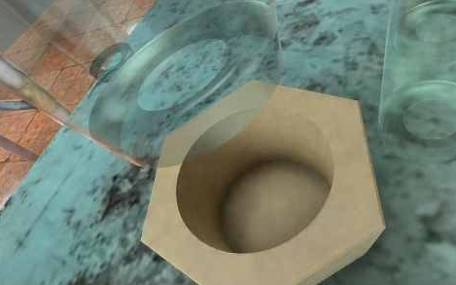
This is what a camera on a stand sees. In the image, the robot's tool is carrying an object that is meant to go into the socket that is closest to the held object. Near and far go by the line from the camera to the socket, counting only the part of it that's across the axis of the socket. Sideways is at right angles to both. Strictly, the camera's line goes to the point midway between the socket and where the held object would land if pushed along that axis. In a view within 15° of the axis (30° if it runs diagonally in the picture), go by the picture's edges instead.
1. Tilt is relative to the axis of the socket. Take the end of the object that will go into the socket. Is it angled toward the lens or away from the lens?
Toward the lens
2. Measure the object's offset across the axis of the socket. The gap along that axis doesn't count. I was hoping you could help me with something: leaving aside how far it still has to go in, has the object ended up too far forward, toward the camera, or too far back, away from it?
back
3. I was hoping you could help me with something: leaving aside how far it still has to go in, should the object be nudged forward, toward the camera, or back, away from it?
forward
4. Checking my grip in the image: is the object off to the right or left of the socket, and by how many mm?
Left, 0.8 mm
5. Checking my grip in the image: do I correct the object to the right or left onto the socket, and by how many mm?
Right, 0.8 mm
